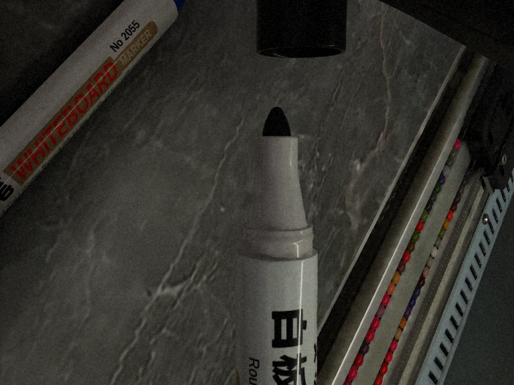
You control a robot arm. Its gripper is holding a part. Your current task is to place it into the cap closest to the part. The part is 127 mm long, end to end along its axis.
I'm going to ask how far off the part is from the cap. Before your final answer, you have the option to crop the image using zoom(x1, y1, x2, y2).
zoom(140, 0, 450, 310)
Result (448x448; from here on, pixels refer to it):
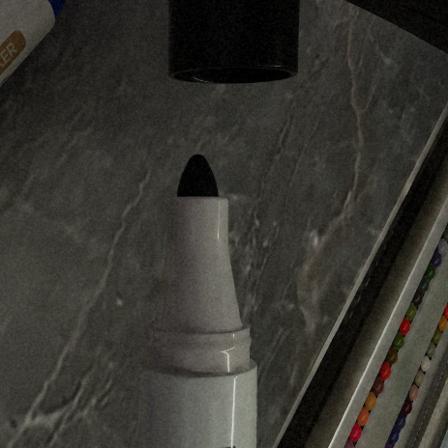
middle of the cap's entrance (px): [232, 76]
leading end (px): [197, 154]
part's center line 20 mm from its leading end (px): [197, 330]
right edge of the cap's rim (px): [289, 75]
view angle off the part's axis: 85 degrees
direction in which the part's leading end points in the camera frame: [0.00, -1.00, -0.10]
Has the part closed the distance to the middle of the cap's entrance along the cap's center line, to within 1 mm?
no
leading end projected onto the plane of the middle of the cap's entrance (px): [198, 76]
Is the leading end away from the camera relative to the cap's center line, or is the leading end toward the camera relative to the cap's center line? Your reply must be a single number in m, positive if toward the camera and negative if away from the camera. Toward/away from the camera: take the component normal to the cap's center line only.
0.0000
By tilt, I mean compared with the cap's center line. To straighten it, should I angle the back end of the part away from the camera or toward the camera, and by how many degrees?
Away from the camera, 4 degrees
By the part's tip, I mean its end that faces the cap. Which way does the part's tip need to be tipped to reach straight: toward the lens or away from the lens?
Toward the lens, by 4°.
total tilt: 4 degrees
